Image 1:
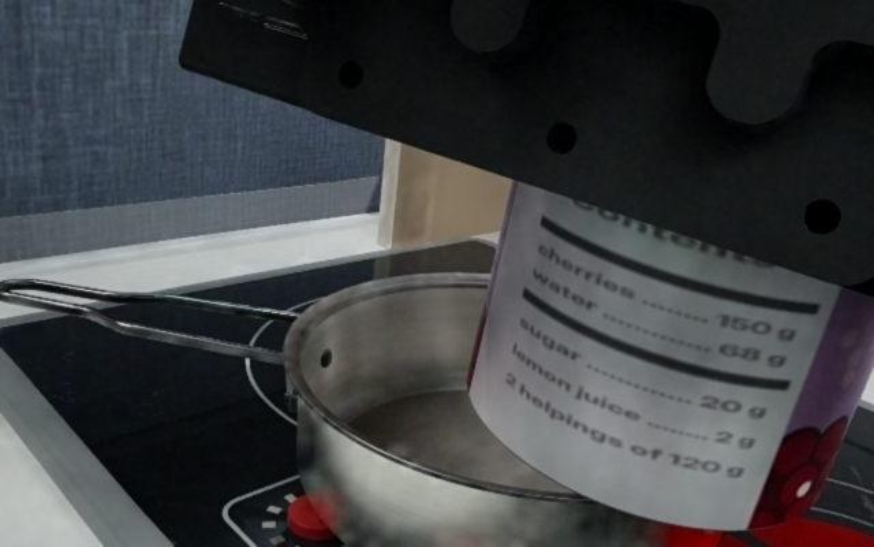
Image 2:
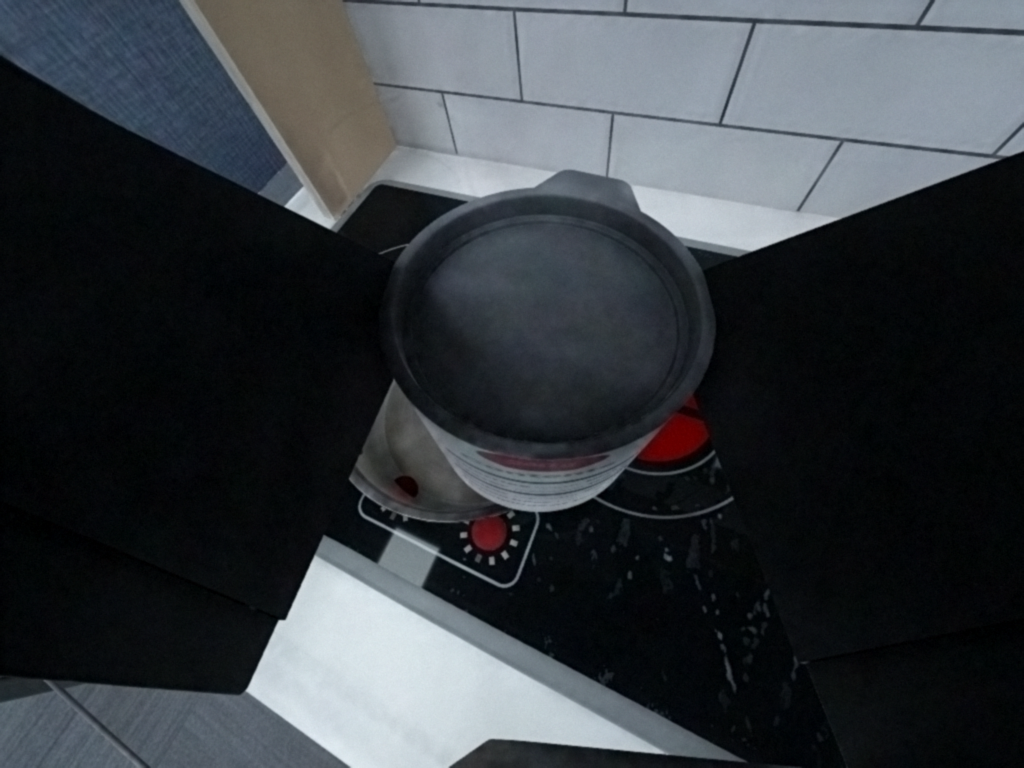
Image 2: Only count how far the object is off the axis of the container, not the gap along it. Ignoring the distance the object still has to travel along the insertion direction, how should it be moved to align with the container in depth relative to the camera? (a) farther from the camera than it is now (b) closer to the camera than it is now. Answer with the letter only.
a
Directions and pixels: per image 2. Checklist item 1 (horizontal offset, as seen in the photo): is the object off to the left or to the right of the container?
Right
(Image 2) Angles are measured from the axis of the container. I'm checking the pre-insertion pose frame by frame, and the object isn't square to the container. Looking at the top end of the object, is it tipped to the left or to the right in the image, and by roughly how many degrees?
To the right, about 5°
